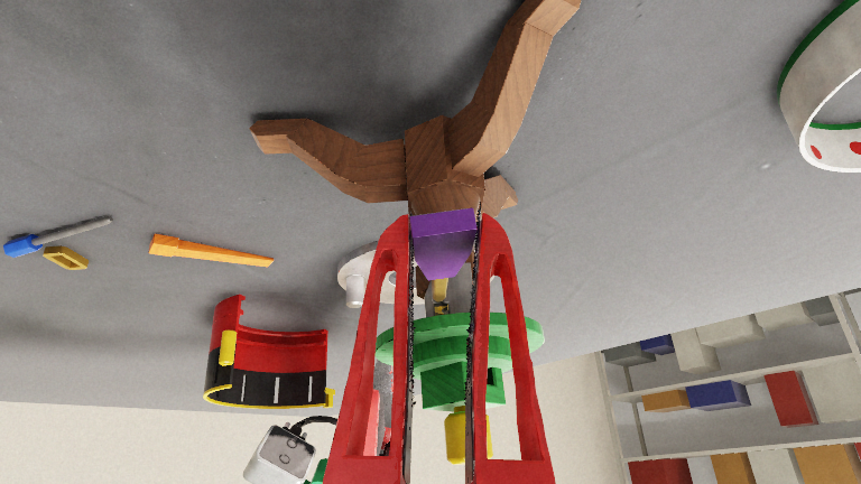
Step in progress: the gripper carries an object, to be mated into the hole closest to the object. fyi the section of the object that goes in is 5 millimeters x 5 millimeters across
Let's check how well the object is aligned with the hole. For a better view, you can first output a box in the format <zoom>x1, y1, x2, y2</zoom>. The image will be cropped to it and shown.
<zoom>370, 220, 490, 340</zoom>
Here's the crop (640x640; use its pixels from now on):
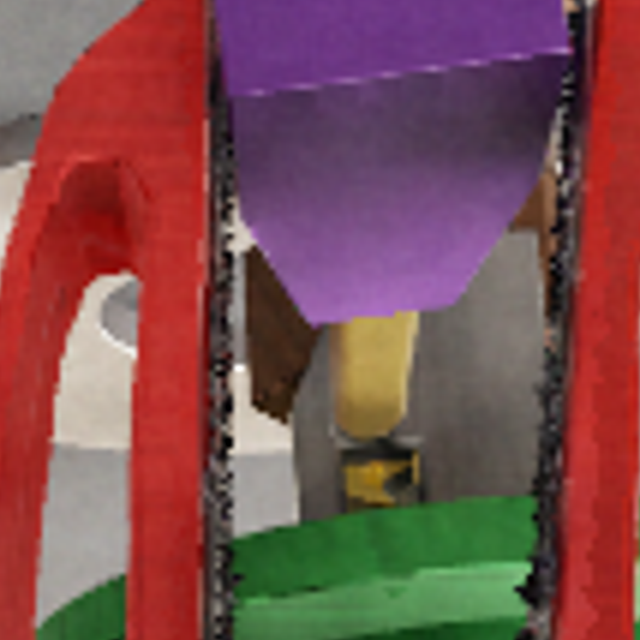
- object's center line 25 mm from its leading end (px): (372, 310)
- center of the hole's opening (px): (382, 480)
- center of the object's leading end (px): (366, 406)
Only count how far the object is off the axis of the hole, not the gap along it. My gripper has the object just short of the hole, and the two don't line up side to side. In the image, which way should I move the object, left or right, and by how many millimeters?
Right, 1.6 mm
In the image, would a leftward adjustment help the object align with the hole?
No
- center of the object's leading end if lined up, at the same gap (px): (386, 434)
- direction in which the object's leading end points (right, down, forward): [0.00, 0.34, 0.94]
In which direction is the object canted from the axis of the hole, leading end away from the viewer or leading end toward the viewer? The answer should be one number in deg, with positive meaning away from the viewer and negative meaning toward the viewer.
6
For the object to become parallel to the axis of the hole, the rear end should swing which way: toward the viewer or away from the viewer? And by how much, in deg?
6° away
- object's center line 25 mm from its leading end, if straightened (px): (376, 270)
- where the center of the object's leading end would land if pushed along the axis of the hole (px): (362, 454)
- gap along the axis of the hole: 10.3 mm
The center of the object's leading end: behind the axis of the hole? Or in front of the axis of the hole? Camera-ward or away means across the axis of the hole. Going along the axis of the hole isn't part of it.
behind
